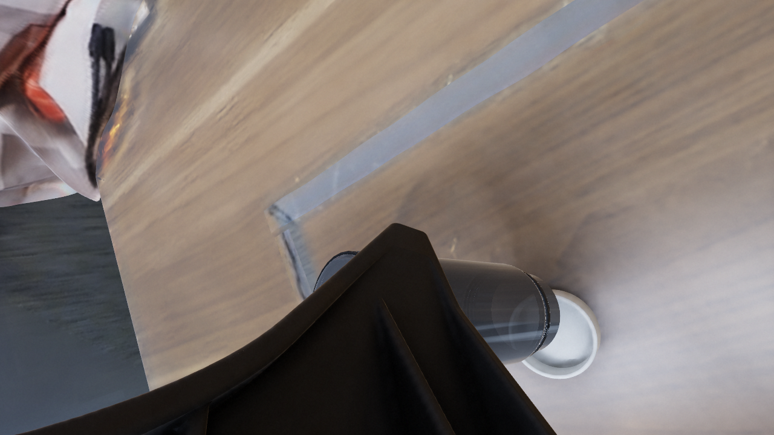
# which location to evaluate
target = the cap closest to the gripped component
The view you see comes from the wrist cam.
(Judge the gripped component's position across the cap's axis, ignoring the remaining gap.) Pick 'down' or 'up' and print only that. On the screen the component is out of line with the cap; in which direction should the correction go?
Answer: down
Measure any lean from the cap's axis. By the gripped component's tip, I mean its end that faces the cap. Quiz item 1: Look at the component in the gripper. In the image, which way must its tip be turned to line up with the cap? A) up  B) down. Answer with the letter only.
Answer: A
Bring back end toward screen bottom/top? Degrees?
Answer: Toward screen bottom, 9°
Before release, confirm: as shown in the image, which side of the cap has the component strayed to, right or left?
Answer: Left
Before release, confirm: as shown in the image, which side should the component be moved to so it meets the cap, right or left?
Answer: Right
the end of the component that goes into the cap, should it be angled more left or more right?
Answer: left
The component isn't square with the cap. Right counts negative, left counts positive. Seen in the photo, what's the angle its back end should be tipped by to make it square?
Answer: -17°
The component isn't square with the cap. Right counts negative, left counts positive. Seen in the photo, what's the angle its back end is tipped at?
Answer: 17°
